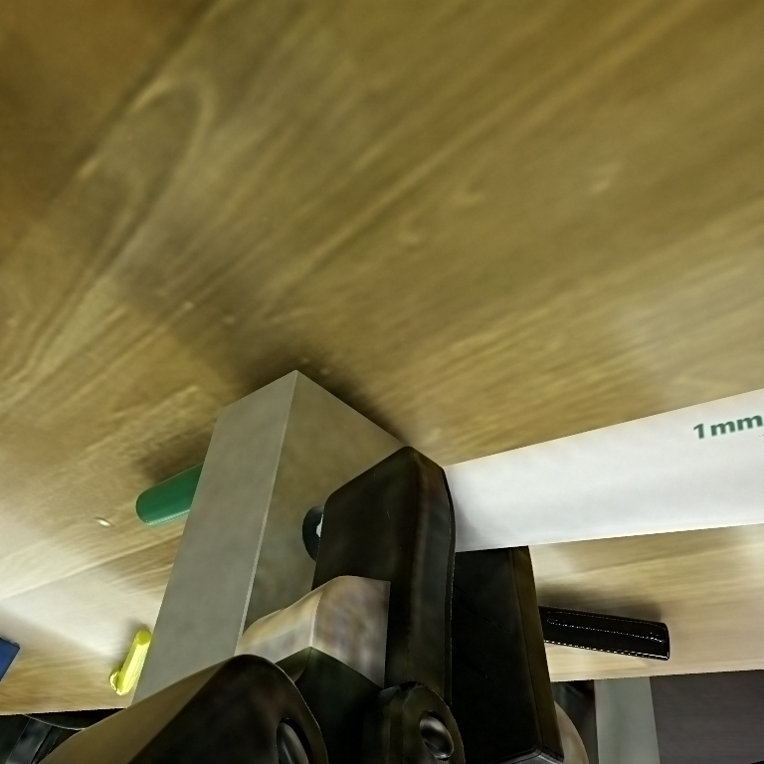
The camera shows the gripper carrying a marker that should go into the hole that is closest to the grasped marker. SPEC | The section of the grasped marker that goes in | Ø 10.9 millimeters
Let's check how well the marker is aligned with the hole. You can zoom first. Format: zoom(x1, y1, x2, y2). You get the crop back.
zoom(240, 470, 360, 590)
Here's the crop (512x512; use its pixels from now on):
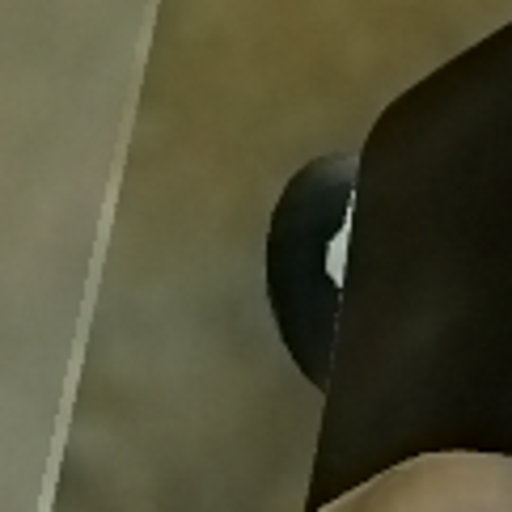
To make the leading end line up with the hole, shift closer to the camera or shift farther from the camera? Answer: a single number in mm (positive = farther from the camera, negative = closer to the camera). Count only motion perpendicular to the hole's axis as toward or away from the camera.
4
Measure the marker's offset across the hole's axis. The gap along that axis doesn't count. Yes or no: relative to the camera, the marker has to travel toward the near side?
No
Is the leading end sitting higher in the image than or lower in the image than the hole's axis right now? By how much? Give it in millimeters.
Higher, 1 mm
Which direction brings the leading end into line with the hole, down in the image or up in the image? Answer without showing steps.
Down
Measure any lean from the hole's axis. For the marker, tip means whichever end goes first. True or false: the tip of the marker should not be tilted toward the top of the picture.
True
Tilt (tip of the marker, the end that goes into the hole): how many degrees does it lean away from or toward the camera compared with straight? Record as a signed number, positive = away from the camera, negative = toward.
9°
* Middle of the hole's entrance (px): (362, 279)
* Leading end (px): (339, 261)
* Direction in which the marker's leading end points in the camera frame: [-0.67, 0.28, 0.69]
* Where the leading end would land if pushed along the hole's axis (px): (306, 271)
